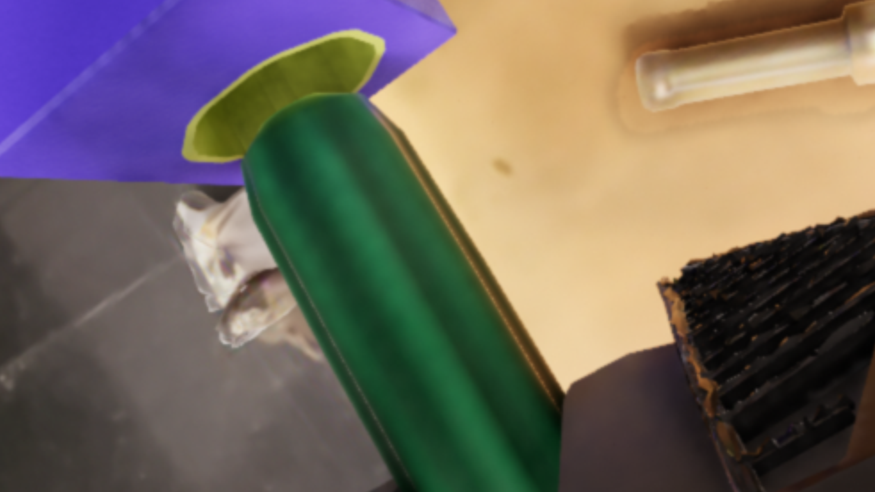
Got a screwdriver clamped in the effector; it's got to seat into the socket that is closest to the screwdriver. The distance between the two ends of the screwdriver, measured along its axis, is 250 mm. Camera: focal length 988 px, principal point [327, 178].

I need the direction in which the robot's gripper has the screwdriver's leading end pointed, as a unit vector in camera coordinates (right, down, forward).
[-0.49, -0.86, 0.16]
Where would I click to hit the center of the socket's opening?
[284, 100]
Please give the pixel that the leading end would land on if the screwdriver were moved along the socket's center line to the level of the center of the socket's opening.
[287, 104]
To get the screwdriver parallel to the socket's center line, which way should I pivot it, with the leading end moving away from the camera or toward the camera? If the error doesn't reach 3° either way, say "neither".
Away
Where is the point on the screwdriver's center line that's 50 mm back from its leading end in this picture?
[486, 449]
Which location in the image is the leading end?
[291, 112]
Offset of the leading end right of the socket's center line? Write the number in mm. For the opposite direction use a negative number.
0
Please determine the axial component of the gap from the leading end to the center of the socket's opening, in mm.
1 mm
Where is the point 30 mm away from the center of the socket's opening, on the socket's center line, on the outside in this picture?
[397, 298]
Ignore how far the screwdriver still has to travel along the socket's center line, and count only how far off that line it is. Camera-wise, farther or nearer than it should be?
Farther
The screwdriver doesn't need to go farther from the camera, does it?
No, it doesn't.
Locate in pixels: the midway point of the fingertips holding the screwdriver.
[499, 458]
